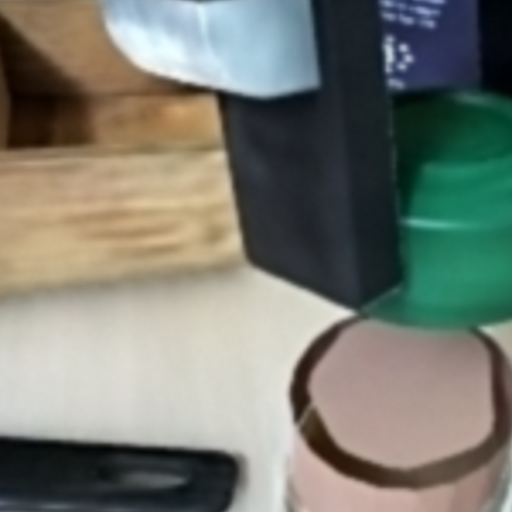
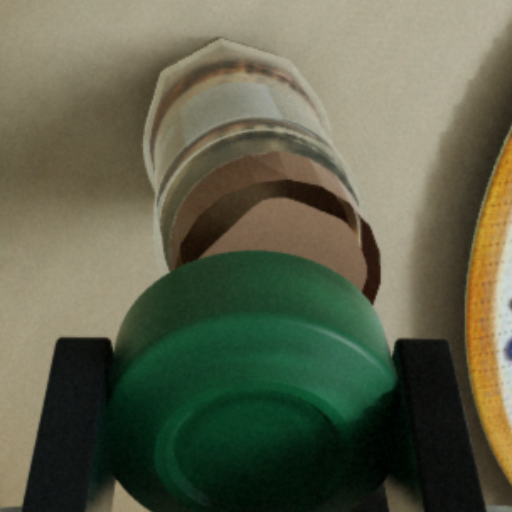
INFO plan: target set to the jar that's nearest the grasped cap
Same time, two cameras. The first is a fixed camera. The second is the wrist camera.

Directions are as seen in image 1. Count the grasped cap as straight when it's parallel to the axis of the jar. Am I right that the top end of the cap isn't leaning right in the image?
Yes
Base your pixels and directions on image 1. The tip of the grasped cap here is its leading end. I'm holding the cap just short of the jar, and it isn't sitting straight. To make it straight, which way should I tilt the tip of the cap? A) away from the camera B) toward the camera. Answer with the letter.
A
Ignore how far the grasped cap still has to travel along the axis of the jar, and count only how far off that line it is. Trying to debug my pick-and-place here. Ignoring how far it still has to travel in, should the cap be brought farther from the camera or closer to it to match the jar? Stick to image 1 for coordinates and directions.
Closer
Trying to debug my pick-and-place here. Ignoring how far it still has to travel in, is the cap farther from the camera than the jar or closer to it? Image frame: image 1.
Farther
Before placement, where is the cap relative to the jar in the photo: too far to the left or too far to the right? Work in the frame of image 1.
It's too far to the right.
